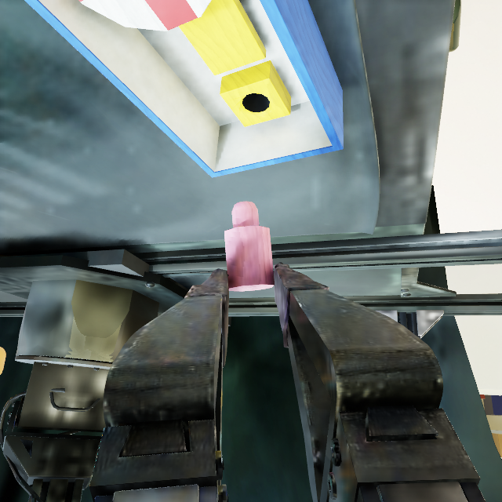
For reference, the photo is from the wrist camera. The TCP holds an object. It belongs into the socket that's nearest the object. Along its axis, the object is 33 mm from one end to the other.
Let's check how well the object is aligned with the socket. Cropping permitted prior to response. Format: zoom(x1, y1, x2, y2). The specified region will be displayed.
zoom(80, 70, 330, 320)
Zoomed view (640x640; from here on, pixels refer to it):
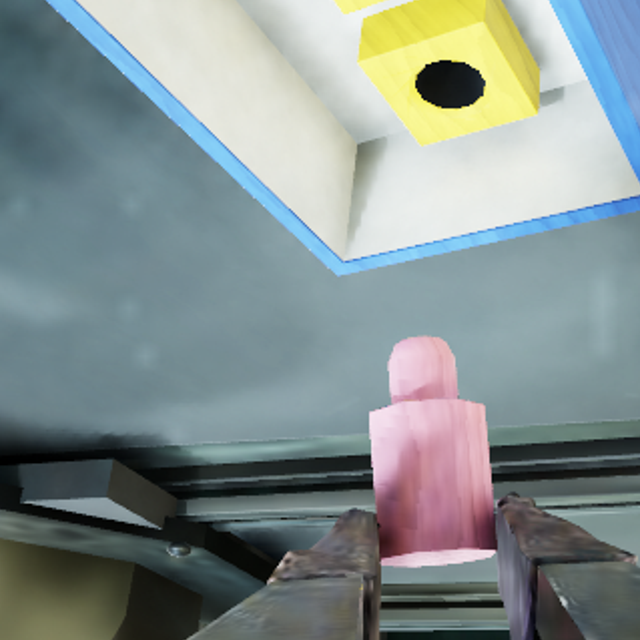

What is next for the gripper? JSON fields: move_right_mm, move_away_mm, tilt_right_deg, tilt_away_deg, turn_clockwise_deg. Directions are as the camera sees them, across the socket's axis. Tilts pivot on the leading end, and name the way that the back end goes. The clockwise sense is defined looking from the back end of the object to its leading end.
{"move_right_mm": 1.5, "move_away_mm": -8.2, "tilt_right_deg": -9, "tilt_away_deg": -9, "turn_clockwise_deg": 0}

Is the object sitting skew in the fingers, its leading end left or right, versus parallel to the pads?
left

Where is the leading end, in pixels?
(420, 344)

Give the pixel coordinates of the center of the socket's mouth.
(449, 90)

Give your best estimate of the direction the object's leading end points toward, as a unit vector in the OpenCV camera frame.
[-0.08, -0.98, 0.21]

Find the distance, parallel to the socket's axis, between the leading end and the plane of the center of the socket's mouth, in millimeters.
42 mm

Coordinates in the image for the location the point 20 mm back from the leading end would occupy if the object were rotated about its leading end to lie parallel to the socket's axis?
(409, 466)

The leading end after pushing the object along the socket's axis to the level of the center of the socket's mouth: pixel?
(438, 123)

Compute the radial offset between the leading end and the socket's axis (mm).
8
